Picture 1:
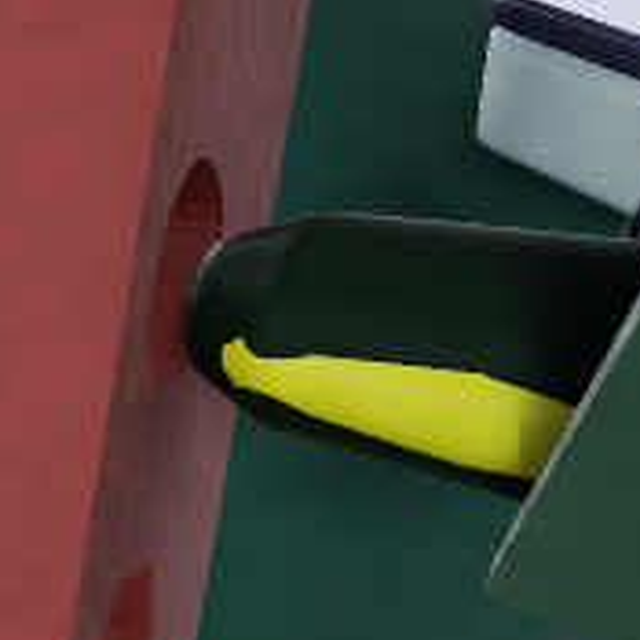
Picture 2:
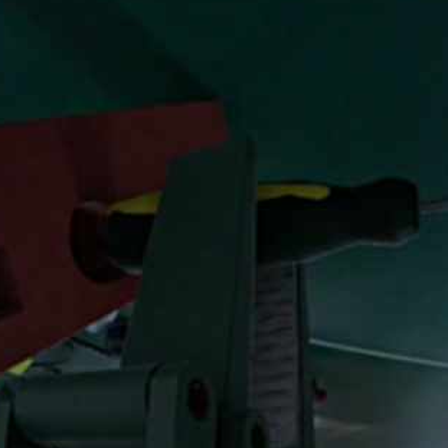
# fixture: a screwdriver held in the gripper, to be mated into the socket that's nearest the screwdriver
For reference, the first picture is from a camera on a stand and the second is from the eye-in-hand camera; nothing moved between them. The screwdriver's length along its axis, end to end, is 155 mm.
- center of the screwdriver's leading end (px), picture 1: (196, 301)
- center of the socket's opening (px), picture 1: (187, 276)
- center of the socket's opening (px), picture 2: (100, 243)
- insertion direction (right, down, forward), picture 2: [-0.85, 0.23, 0.47]
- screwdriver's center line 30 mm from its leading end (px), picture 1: (532, 366)
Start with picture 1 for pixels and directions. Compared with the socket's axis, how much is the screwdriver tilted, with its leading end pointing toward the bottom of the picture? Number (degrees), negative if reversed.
-3
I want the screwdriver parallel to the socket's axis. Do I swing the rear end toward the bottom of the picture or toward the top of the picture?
up
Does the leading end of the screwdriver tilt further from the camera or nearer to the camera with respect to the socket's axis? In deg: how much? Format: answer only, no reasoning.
further, 5°
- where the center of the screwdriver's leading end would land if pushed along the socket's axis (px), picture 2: (104, 237)
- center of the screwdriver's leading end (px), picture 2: (107, 236)
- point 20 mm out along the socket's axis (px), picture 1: (404, 303)
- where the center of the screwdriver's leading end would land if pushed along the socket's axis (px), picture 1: (186, 300)
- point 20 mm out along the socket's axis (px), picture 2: (149, 235)
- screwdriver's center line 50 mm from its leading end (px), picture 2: (255, 225)
